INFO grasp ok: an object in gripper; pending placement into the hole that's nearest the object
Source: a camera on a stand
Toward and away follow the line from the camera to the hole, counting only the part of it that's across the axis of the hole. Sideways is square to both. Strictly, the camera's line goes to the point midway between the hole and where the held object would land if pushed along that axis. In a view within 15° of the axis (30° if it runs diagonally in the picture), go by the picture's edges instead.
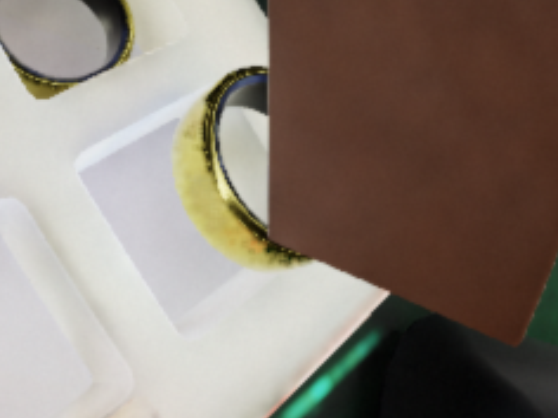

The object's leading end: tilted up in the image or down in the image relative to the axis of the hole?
Down
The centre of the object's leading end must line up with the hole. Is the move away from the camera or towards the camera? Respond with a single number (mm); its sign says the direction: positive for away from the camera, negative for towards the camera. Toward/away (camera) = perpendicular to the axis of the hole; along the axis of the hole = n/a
-0.1
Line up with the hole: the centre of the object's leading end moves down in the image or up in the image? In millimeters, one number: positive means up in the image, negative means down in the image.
0.0
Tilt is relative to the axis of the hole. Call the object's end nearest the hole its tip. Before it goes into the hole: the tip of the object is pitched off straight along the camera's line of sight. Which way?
Toward the lens
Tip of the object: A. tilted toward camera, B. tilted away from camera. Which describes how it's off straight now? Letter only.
A
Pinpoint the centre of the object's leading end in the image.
(255, 179)
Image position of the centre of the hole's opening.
(205, 203)
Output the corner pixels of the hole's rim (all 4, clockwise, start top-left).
(70, 161), (221, 80), (316, 237), (187, 346)
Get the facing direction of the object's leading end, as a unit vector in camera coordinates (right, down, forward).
[-0.53, 0.31, 0.79]
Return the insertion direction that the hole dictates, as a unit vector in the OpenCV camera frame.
[-0.50, 0.21, 0.84]
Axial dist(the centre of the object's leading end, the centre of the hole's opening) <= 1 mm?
No
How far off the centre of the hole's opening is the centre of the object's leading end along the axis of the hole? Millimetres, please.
11.7 mm
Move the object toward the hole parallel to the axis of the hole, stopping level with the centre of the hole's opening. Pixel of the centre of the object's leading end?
(206, 202)
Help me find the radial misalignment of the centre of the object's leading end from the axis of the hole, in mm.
0.1
